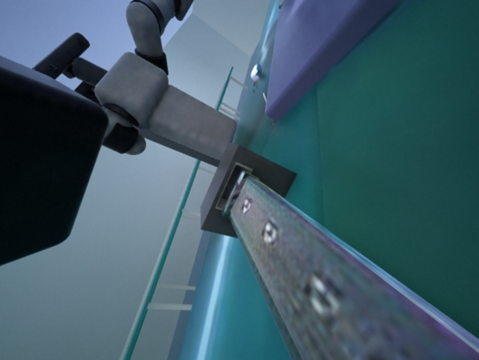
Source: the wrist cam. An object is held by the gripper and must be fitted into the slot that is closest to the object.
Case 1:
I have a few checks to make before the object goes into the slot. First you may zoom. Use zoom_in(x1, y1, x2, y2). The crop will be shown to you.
zoom_in(110, 80, 390, 360)
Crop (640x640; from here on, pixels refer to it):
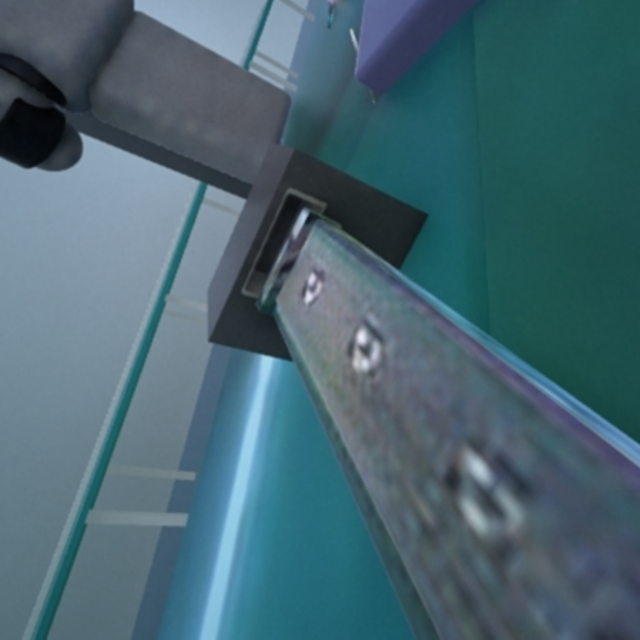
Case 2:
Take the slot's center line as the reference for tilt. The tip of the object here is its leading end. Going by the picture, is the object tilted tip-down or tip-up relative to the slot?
tip-up
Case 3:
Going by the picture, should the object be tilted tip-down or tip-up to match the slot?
tip-down
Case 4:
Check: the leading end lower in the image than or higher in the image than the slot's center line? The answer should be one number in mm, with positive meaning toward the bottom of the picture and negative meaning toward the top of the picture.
3.4
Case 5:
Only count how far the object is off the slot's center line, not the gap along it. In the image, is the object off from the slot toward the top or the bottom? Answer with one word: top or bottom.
bottom
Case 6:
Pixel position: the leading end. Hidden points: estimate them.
[294, 262]
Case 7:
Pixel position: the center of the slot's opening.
[283, 248]
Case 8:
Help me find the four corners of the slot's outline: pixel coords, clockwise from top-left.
[288, 192], [323, 207], [279, 300], [243, 289]
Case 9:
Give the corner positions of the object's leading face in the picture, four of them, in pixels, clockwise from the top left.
[302, 206], [335, 221], [287, 313], [254, 303]
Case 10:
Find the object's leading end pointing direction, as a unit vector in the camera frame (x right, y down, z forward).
[-0.30, -0.31, 0.90]
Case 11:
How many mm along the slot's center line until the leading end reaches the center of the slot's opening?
5.9 mm
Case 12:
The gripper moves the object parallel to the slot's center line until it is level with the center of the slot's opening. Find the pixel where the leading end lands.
[290, 256]
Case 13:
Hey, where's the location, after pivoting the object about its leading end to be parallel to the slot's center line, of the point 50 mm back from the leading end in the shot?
[350, 347]
